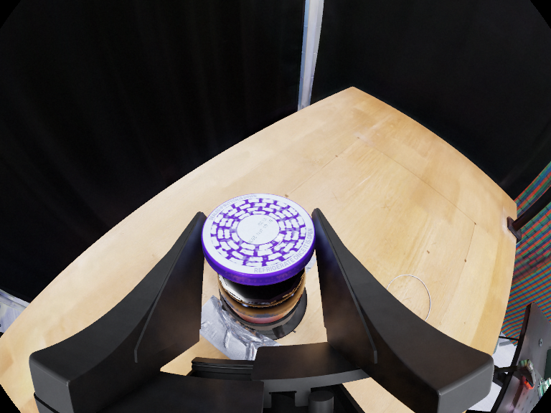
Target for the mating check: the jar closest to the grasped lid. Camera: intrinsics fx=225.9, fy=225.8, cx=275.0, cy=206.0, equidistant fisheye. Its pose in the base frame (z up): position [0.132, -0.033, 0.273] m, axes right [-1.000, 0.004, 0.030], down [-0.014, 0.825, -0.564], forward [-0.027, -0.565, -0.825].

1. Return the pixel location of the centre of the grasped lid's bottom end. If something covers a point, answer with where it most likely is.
[258, 237]
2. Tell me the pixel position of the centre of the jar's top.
[260, 258]
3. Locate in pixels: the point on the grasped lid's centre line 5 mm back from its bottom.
[258, 231]
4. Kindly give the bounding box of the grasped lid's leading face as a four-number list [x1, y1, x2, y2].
[202, 201, 315, 286]
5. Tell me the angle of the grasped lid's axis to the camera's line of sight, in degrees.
43
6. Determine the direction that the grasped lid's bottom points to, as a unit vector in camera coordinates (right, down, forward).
[-0.02, 0.77, 0.64]
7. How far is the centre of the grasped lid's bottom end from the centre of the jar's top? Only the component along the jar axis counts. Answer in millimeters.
20.2 mm
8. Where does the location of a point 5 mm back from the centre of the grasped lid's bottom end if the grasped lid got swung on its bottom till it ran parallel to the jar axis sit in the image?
[258, 233]
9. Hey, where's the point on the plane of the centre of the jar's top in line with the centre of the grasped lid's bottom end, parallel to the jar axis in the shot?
[259, 250]
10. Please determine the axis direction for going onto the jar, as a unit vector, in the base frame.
[0.00, 0.00, -1.00]
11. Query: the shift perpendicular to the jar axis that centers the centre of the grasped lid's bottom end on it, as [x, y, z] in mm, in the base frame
[-0.4, 5.4, 0.0]
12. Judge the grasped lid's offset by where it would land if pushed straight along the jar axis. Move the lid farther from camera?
No
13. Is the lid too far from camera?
Yes
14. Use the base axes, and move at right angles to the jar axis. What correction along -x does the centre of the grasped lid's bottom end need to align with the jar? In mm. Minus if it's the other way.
0.4
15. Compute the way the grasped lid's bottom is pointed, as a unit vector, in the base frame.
[-0.01, 0.28, -0.96]
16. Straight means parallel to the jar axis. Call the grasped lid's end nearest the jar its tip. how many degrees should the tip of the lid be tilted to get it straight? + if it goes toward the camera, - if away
-16°
